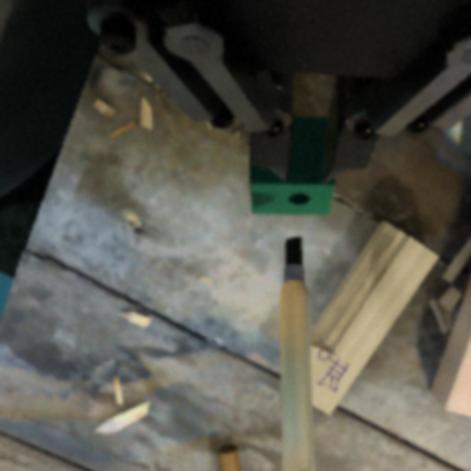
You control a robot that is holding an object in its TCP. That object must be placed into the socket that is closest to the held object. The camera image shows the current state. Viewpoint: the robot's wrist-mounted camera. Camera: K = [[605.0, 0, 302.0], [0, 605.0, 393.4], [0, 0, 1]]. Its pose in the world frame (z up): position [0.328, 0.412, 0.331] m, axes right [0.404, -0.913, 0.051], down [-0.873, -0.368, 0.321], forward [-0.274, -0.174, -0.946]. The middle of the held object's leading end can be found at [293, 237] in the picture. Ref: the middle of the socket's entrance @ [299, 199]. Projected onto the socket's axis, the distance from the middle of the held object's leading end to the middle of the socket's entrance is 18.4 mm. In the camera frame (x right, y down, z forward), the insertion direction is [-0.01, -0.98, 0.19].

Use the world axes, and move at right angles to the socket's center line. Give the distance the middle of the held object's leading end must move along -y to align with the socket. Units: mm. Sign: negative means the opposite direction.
2.9
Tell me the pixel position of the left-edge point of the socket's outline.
[288, 199]
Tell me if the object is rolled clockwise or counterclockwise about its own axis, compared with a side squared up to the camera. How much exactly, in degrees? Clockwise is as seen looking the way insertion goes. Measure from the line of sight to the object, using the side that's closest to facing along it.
Can't tell exactly from this view: probably between 14 deg clockwise and 32 deg counterclockwise. A closer look or another angle would help.
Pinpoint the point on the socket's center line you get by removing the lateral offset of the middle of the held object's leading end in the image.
[299, 239]
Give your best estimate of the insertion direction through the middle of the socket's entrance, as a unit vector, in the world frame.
[0.80, 0.34, -0.50]
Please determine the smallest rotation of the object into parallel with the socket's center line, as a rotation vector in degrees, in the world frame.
[0, 0, 0]
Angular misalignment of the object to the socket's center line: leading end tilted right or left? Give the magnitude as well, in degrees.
0 deg
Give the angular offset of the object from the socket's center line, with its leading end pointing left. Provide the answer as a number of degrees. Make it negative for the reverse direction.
0
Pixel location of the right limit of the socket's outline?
[310, 199]
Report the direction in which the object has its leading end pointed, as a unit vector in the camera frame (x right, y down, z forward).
[-0.02, -0.98, 0.19]
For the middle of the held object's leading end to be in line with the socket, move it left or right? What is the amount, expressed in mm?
2.5 mm right
